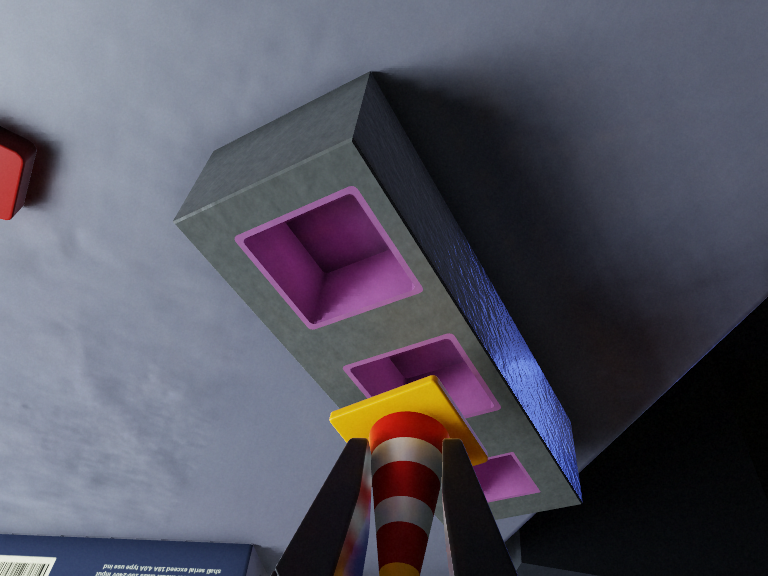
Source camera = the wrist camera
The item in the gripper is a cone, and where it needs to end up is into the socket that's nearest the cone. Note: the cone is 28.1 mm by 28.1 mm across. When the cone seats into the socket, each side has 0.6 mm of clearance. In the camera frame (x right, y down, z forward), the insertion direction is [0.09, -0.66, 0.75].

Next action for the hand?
Swing the cone's back end 8.0° away from the camera, pivoting on its leading end. Shift the cone 2 mm right and 8 mm away from the camera. Then push it straight in.
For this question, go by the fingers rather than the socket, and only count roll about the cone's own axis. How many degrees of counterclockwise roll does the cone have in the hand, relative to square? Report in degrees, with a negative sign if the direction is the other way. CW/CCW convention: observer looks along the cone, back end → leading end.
25.2
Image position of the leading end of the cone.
[409, 432]
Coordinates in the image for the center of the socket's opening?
[422, 388]
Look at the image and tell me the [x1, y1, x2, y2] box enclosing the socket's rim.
[348, 337, 495, 431]
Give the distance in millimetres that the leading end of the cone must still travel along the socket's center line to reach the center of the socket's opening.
20 mm
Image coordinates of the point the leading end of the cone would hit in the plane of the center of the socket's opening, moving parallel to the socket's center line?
[414, 368]
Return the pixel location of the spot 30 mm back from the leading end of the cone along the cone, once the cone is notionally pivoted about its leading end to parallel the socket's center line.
[400, 555]
